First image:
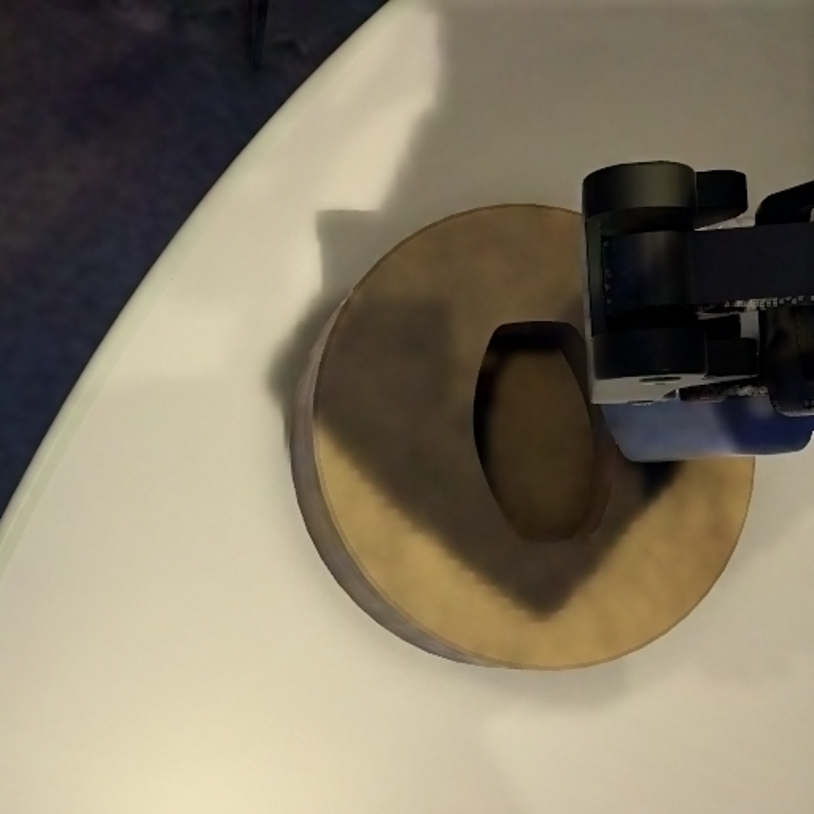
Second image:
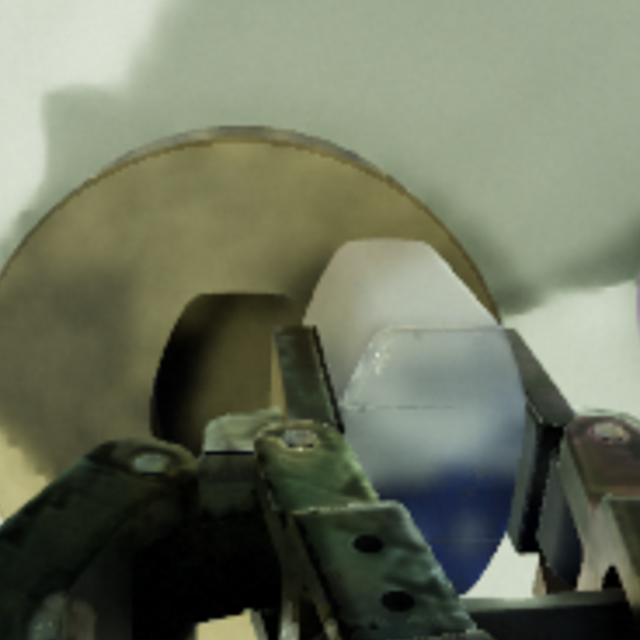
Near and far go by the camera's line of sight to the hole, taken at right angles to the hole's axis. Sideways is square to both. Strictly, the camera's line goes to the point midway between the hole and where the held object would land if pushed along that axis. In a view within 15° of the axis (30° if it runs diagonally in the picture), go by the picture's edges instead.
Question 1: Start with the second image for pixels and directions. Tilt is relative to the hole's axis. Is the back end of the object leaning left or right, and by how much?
Right, 2°
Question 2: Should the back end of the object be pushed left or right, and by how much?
Left, 2°
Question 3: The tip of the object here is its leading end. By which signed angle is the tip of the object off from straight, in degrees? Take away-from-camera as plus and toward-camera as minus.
-7°
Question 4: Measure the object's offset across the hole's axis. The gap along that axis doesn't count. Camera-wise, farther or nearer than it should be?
Nearer
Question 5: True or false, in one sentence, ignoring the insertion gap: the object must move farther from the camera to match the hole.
True, it must move farther from the camera.
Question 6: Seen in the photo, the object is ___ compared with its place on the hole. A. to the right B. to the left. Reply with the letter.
A
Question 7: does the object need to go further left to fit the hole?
yes
